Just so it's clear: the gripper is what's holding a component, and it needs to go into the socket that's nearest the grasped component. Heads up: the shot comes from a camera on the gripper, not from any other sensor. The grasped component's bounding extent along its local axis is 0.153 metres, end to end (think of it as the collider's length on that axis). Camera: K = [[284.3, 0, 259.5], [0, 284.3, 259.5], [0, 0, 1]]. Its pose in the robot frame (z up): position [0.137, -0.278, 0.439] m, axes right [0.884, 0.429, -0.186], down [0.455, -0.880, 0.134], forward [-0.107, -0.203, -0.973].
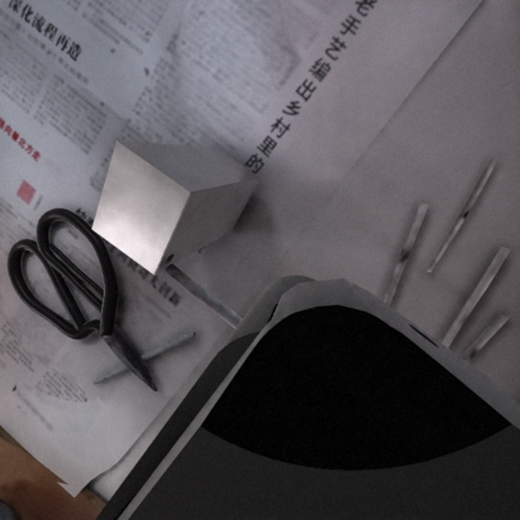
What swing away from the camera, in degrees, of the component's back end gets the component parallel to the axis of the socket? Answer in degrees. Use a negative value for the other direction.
2.9
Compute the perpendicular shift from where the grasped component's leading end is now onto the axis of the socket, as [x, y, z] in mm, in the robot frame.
[0.6, 3.9, 1.0]
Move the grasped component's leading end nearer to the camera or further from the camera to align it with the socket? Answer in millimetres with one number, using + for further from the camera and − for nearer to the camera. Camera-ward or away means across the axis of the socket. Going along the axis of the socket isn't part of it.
-3
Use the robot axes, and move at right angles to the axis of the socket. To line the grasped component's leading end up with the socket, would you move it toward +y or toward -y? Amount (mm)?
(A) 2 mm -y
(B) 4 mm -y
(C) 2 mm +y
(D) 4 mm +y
D
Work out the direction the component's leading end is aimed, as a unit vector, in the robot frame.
[-0.99, 0.15, -0.06]
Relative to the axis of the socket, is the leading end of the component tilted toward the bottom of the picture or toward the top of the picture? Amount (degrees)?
1.9° up
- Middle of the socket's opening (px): [169, 259]
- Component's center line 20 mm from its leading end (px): [203, 294]
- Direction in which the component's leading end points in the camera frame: [-0.80, -0.59, 0.13]
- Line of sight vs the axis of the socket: 71.2°
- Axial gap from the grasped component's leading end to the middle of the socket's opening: 1 mm
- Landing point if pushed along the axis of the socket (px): [166, 265]
